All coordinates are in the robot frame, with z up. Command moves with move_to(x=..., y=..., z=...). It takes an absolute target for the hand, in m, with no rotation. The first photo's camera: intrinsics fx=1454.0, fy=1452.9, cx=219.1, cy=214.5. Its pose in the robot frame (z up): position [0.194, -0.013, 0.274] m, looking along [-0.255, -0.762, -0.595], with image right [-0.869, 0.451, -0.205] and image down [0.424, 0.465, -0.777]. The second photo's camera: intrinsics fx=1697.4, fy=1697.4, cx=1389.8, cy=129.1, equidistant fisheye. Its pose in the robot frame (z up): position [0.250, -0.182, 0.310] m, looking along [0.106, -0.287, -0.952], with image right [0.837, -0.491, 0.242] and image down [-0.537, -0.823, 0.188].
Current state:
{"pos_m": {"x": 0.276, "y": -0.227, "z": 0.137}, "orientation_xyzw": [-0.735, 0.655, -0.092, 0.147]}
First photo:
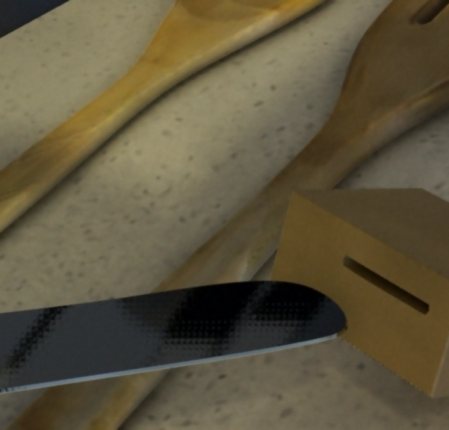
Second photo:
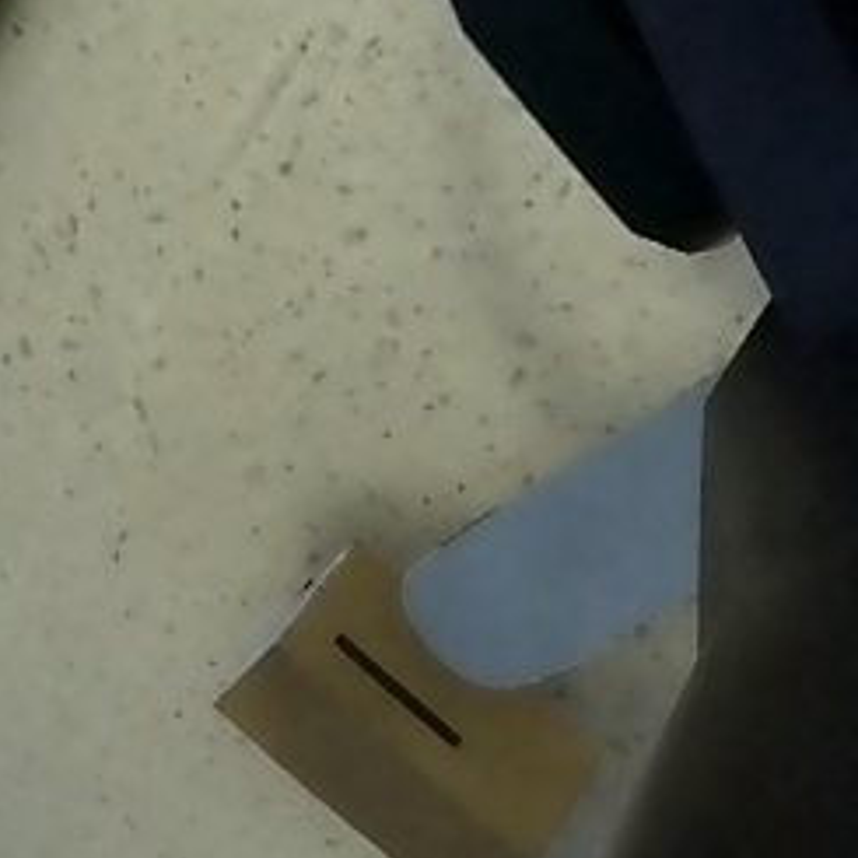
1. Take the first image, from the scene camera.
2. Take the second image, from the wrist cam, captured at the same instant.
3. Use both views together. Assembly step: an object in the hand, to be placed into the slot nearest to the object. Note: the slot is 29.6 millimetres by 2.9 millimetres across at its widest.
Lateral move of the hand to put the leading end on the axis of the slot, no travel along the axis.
move_to(x=0.275, y=-0.229, z=0.139)
